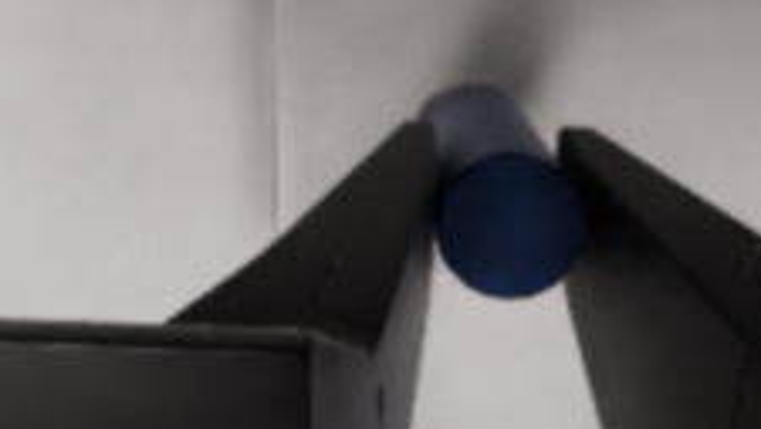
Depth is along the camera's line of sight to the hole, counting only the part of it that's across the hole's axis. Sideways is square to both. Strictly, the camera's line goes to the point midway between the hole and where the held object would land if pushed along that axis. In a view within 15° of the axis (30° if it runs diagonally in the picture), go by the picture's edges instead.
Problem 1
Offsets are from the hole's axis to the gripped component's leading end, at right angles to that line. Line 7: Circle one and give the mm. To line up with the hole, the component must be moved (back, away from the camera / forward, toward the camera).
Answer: Forward, toward the camera, 1 mm
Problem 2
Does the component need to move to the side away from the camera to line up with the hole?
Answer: No
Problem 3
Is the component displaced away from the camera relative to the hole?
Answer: Yes
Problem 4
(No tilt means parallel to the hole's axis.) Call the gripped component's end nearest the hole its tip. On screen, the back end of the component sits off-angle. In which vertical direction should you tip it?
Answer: Up
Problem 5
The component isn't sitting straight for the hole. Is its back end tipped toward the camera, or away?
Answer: Toward
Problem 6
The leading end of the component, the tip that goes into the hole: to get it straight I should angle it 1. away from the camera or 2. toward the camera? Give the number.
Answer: 2
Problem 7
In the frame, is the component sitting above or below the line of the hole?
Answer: Above
